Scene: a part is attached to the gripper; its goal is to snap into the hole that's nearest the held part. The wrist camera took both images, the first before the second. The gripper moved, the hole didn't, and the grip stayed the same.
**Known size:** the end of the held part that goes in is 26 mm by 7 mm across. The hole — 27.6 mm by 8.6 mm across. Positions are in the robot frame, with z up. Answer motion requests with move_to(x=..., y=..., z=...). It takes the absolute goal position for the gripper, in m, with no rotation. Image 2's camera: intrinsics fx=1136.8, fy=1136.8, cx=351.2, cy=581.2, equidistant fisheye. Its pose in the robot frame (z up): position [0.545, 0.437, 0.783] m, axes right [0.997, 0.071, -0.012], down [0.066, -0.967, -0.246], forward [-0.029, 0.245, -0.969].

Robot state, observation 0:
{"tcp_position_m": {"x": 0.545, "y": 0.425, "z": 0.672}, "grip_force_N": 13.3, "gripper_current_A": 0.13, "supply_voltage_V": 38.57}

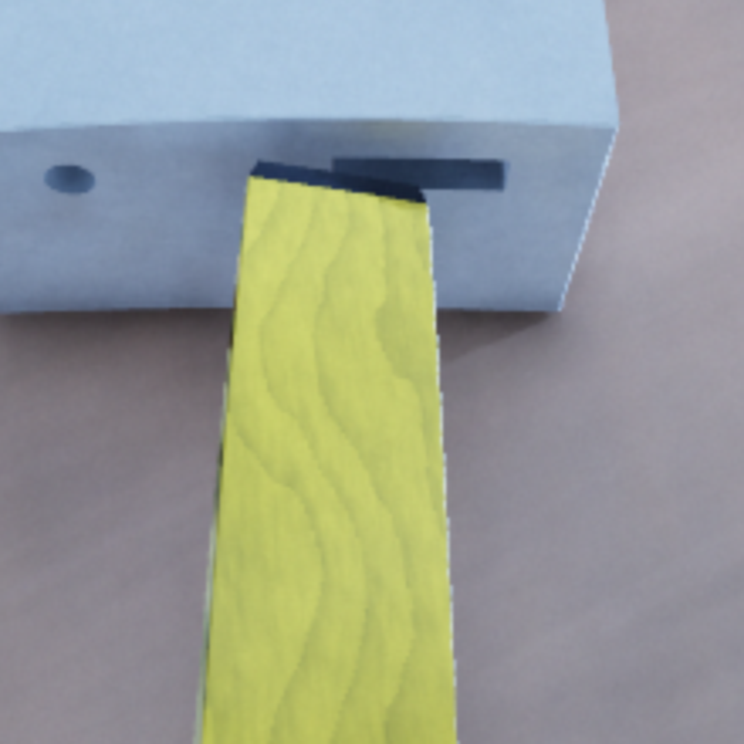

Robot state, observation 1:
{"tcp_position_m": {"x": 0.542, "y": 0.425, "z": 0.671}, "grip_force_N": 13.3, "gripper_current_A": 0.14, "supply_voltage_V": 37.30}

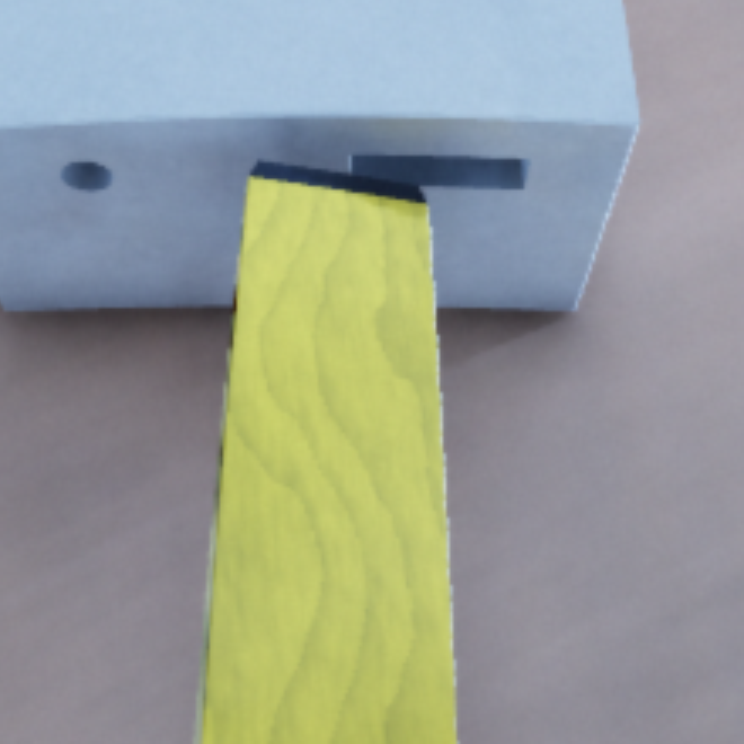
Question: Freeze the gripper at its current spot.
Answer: move_to(x=0.542, y=0.425, z=0.671)
